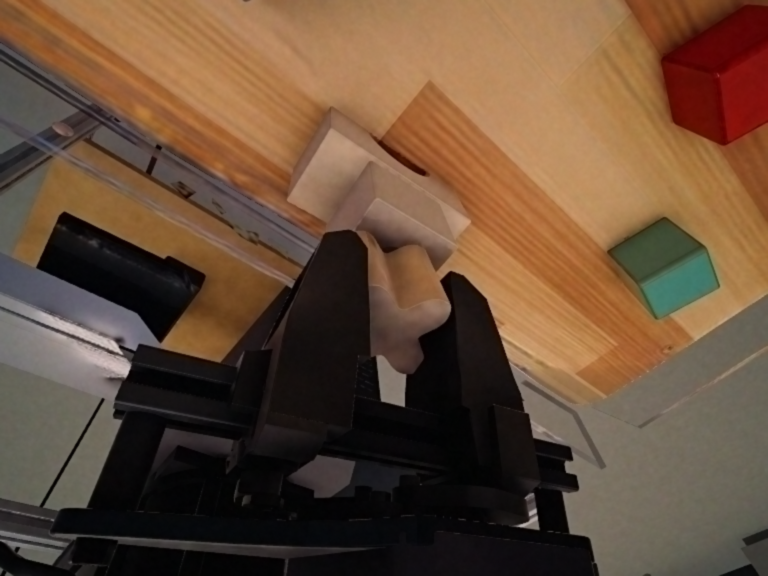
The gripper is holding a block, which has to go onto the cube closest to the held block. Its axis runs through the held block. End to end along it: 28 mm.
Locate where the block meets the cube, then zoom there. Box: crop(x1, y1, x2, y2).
crop(250, 100, 540, 390)
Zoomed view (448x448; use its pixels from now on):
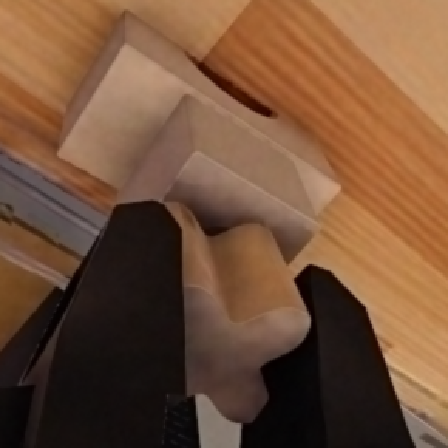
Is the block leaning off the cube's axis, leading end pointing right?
No
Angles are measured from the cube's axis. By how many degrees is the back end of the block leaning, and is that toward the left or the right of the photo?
3°, toward the right.
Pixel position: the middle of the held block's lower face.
[195, 267]
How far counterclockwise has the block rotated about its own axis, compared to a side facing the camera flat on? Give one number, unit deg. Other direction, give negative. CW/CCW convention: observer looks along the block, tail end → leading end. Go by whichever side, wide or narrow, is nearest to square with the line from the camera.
-31
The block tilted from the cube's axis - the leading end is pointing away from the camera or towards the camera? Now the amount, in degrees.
Away, 3°
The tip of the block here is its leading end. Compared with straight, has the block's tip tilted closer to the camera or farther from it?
Farther from the camera.
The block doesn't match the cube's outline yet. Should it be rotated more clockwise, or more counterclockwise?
It should be rotated more clockwise.
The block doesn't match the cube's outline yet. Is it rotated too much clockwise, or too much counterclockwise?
It's rotated too much counterclockwise.
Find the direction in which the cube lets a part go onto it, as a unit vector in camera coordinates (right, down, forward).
[-0.09, -0.60, 0.79]
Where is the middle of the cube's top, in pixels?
[217, 247]
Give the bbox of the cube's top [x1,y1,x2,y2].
[111, 149, 324, 328]
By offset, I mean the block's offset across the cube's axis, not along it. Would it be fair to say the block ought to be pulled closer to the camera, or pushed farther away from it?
pulled
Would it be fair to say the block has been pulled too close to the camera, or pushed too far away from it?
pushed
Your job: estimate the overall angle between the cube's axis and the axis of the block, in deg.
4°
